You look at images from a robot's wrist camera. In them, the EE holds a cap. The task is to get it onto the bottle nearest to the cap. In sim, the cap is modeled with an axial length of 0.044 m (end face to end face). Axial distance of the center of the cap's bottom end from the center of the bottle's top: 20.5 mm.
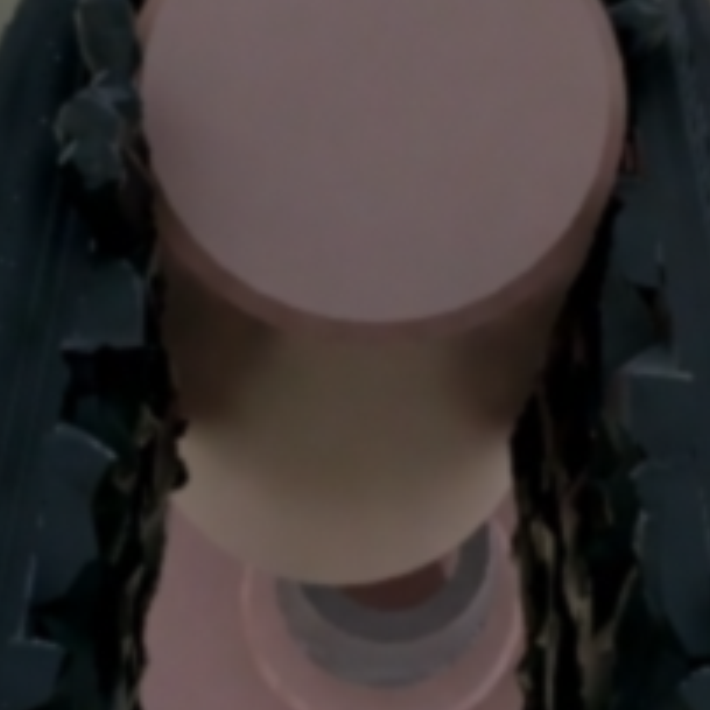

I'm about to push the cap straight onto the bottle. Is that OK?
No. Swing the cap's top 6° away from the camera, pivoting on its lower end. Move the cap 3.2 mm right and 1.2 mm towards the camera. Then guide it straight on.
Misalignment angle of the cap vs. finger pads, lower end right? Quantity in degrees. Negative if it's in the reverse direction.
1
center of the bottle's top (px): (390, 544)
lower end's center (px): (339, 386)
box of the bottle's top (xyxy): [287, 446, 493, 645]
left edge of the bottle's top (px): (286, 534)
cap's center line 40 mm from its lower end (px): (372, 130)
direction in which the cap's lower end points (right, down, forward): [-0.11, 0.28, 0.95]
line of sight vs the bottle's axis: 15°
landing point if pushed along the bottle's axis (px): (329, 513)
